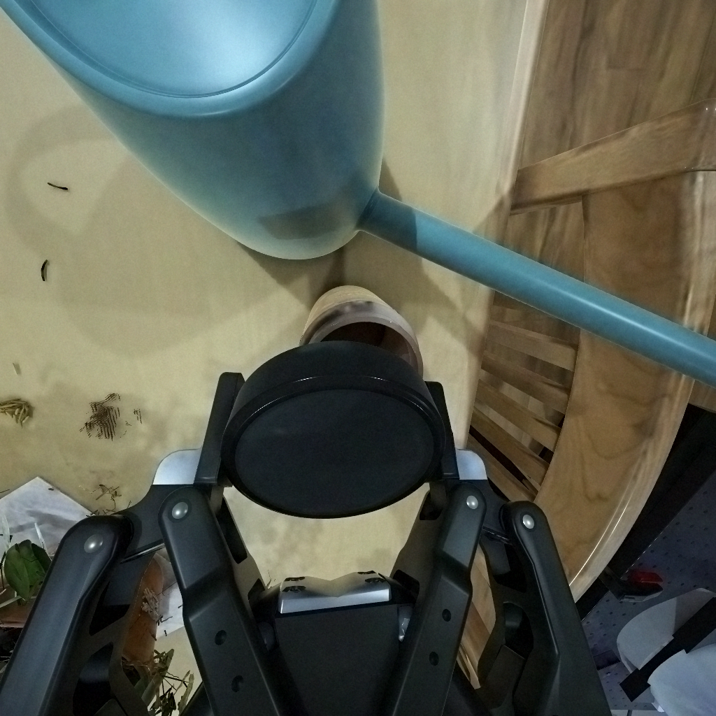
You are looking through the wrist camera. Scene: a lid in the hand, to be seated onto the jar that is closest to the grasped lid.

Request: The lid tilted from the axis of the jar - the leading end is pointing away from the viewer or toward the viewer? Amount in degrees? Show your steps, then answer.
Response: If it were straight, the lid would be seen about 33° from end-on
It's seen about 47° from end-on
Its back end leans 47 - 33 = 14° away from the viewer, so its leading end points toward the viewer
Answer: Toward, 14°

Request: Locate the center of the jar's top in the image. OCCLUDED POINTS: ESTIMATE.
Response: (363, 377)

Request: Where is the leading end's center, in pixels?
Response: (336, 424)

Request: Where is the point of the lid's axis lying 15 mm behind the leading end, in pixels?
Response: (337, 457)

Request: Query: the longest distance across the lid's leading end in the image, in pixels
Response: 197 px

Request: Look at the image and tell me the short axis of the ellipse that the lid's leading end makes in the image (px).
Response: 140 px

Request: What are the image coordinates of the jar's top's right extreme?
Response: (424, 367)

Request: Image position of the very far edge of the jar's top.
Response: (370, 429)

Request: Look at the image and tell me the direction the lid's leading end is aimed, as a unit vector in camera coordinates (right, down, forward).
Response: [-0.10, -0.55, 0.83]

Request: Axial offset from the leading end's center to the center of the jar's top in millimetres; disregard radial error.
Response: 42.8 mm

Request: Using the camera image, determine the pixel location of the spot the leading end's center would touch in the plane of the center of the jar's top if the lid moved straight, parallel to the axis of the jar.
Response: (334, 378)

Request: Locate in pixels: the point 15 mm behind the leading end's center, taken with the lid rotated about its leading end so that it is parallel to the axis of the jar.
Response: (337, 449)
